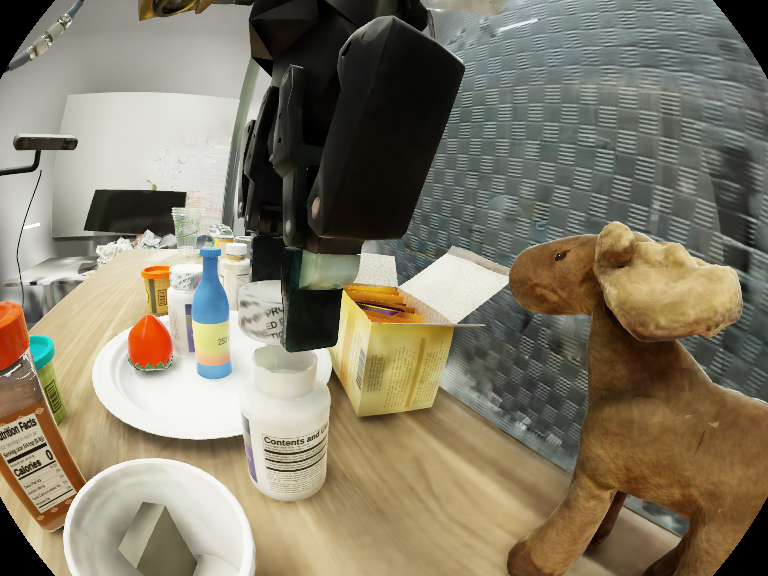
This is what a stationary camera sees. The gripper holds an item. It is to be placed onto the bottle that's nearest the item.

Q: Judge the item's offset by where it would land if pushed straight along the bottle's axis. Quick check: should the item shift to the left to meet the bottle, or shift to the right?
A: It should shift to the right.
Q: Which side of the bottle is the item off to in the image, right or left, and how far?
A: Left, 1.9 mm
